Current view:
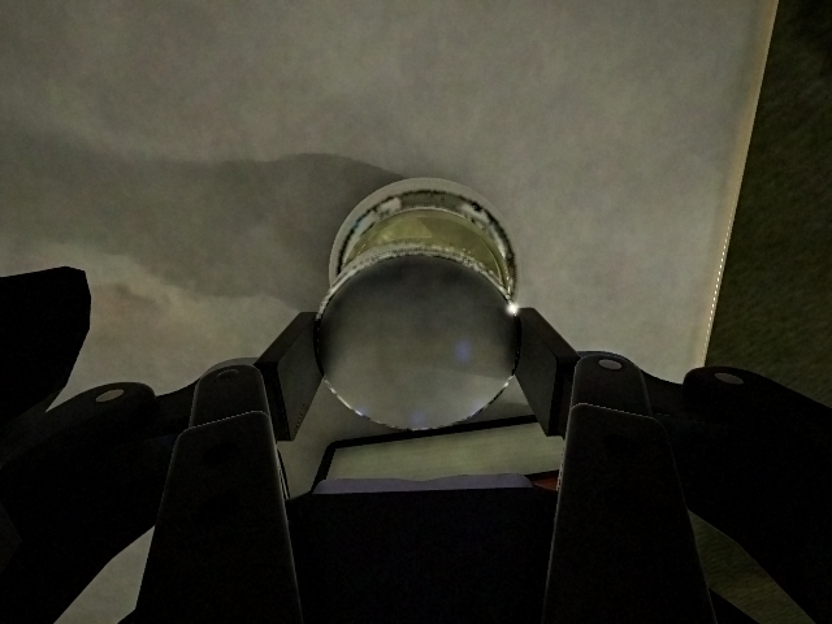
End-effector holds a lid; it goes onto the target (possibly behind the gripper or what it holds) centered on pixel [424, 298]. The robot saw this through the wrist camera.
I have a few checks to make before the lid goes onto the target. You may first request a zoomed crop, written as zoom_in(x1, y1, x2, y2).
zoom_in(210, 150, 590, 530)
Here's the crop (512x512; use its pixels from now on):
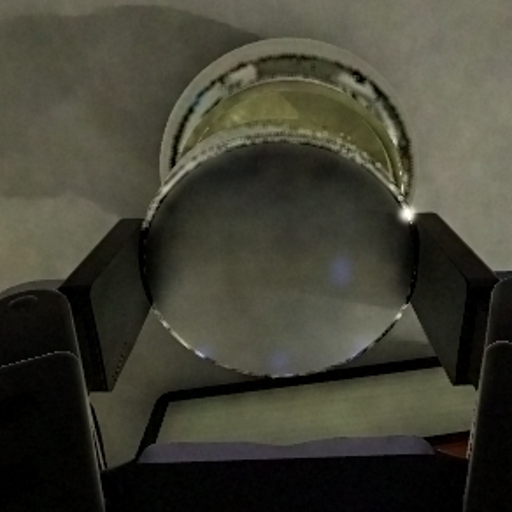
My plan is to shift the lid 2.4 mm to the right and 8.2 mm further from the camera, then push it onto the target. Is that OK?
No. That move goes the wrong way. Tilt the lid's rear end 5° nearer to the camera, pivoting on its leading end. Move the lid 2.4 mm to the right and 8.2 mm nearer to the camera. Then guide it straight on.
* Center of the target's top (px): [288, 200]
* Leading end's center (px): [279, 244]
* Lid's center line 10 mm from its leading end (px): [279, 265]
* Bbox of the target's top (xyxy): [172, 80, 405, 302]
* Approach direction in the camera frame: [0.02, -0.34, 0.94]
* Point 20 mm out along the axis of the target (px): [289, 227]
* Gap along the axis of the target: 10.7 mm
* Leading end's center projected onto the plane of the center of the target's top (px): [279, 229]
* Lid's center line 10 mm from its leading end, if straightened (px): [278, 261]
